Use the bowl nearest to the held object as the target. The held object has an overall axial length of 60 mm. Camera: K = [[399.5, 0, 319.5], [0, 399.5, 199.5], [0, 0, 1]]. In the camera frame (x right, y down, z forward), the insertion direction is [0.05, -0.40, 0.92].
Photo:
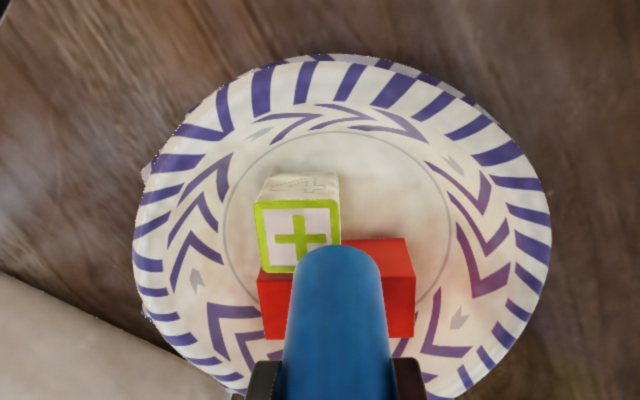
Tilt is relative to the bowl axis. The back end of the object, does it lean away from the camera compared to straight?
Yes
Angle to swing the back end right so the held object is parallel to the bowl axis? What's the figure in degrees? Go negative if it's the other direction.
-1
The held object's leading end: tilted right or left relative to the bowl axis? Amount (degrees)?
1° left
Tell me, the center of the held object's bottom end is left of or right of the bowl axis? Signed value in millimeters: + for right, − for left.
-0.7
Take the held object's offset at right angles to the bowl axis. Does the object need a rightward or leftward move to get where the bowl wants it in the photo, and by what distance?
Rightward, 0.7 mm
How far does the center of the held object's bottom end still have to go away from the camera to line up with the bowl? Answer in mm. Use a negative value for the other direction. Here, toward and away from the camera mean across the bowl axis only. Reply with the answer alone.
5.7
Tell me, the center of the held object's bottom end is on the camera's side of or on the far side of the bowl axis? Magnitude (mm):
5.7 mm to the camera's side
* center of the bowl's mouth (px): [338, 280]
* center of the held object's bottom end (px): [336, 278]
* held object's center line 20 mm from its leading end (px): [336, 324]
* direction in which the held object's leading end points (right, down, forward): [0.03, -0.52, 0.86]
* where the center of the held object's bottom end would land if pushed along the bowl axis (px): [336, 267]
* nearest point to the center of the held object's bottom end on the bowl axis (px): [338, 292]
